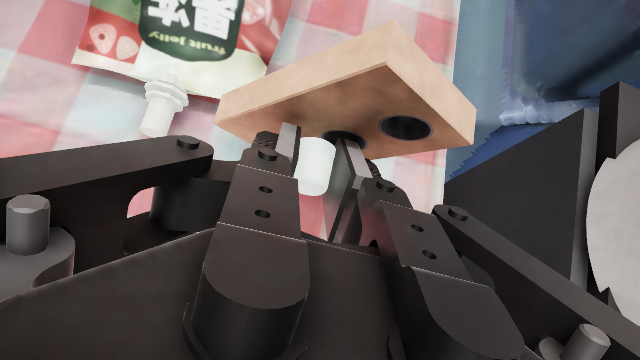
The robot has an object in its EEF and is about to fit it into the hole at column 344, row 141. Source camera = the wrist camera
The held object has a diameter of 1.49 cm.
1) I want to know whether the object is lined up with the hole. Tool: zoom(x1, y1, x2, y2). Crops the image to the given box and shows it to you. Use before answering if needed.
zoom(220, 70, 390, 240)
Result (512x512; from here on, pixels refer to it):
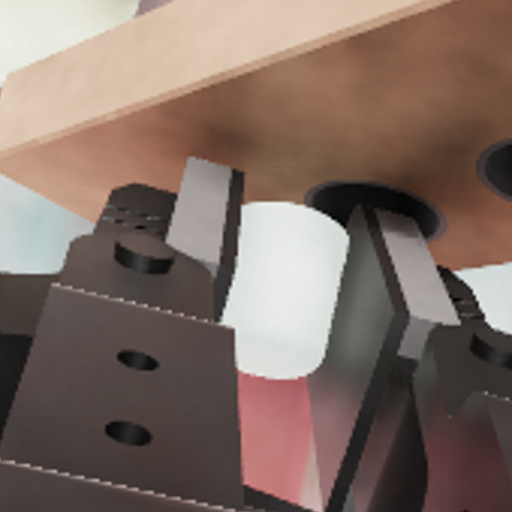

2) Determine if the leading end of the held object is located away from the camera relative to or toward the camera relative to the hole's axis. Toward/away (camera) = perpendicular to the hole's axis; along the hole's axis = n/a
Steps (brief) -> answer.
Leading end at [288, 234], hole at [375, 214]
Gap along the axis ≈ 6.5 mm
Pushed straight in, it lands at [300, 185]
Its miss has a component of 12.5 px toward the camera
Scale that way ≈ 3.48 px/mm
Offset = 12.5 / 3.48 = 3.6 mm
So: Toward

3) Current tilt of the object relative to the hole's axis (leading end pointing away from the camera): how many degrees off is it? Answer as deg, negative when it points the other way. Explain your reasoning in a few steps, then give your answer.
If it were straight, the object would be seen about 67° from end-on
It's seen about 61° from end-on
Its rear end leans 67 - 61 = 6° toward the camera, so its leading end points away from the camera
So: 6

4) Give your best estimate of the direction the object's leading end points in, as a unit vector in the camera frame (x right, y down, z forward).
[0.18, -0.89, 0.42]
